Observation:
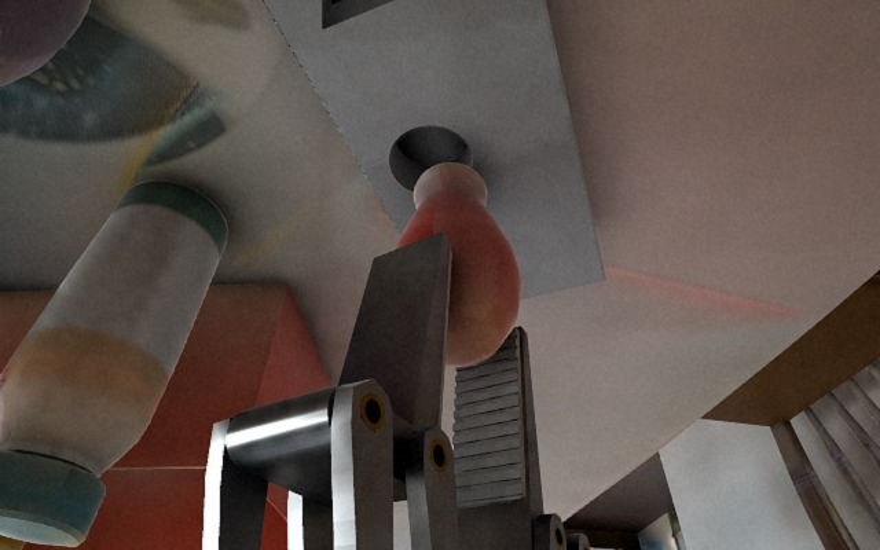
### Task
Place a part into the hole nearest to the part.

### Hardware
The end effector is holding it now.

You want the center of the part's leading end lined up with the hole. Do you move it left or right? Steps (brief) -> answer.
Leading end at (450, 190), hole at (431, 162)
Gap along the axis ≈ 10.5 mm
Pushed straight in, it lands at (450, 174)
Its miss has a component of 19.1 px right
Scale that way ≈ 2.56 px/mm
Offset = 19.1 / 2.56 = 7.5 mm
=> left
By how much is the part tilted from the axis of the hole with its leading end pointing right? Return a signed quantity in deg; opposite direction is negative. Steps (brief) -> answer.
Leading end at (450, 190)
50 mm back along its center line: (453, 289)
If it were straight, that would be at (451, 289)
The difference has a component of 2.3 px right
At about 3.17 px/mm, that's 2.3 / 3.17 = 0.7 mm
Its rear end leans asin(0.7 / 50) = 1° that way, so its leading end points left
=> -1
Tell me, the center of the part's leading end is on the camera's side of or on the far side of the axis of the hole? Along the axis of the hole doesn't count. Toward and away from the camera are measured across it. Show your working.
Leading end at (450, 190), hole at (431, 162)
Gap along the axis ≈ 10.5 mm
Pushed straight in, it lands at (450, 174)
Its miss has a component of 11.0 px away from the camera
Scale that way ≈ 2.12 px/mm
Offset = 11.0 / 2.12 = 5.2 mm
=> far side
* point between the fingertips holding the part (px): (455, 304)
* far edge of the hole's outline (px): (431, 196)
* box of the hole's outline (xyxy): [389, 125, 472, 195]
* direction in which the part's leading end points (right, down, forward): [-0.01, -0.73, 0.68]
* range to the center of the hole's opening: 20.8 cm
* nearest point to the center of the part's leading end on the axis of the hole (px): (430, 179)
